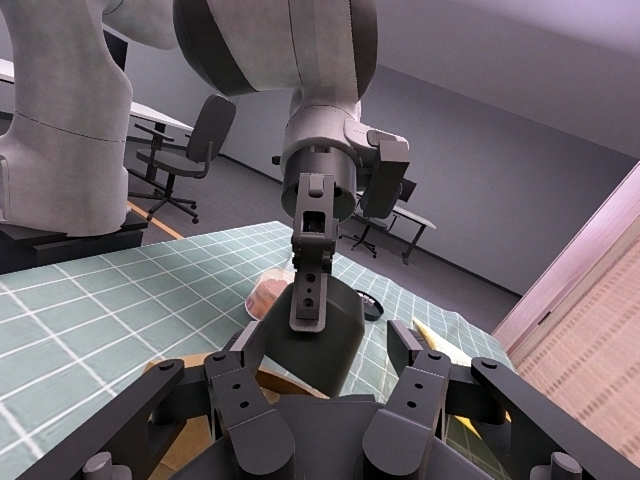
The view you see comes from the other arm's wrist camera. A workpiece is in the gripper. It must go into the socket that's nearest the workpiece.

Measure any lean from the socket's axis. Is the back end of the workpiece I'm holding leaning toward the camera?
No.
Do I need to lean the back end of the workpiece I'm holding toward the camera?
Yes.
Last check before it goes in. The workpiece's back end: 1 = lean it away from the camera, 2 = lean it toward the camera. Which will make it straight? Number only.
2
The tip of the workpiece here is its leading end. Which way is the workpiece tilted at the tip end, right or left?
Left
